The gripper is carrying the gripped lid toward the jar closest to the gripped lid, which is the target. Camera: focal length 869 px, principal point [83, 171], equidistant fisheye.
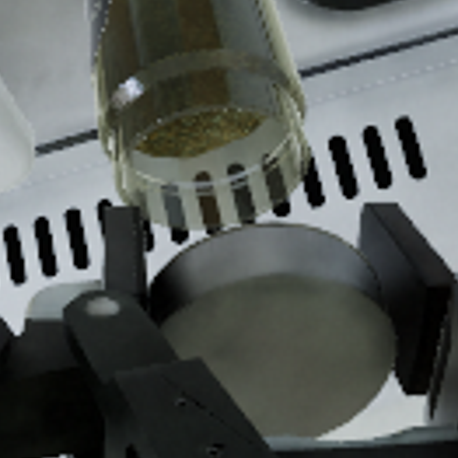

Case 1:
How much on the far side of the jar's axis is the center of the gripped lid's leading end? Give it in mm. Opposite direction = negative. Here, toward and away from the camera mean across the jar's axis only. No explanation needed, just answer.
4
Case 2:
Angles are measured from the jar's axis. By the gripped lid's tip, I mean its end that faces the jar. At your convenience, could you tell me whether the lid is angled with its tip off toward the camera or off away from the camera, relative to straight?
Away
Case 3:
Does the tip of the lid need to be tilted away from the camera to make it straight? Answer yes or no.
no
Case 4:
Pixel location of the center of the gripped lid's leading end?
[261, 319]
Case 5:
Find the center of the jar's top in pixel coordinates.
[212, 173]
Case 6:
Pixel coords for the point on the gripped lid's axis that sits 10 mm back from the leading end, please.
[268, 357]
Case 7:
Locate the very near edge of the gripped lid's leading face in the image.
[244, 222]
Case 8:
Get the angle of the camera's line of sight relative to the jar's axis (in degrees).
52
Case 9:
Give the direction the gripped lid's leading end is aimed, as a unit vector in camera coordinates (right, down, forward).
[0.03, -0.55, 0.84]
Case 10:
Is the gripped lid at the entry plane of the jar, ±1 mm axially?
no
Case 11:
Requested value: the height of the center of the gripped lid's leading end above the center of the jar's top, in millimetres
33
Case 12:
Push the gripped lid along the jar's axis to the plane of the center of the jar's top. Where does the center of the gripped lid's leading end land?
[233, 180]
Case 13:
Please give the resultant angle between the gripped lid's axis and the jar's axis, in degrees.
18
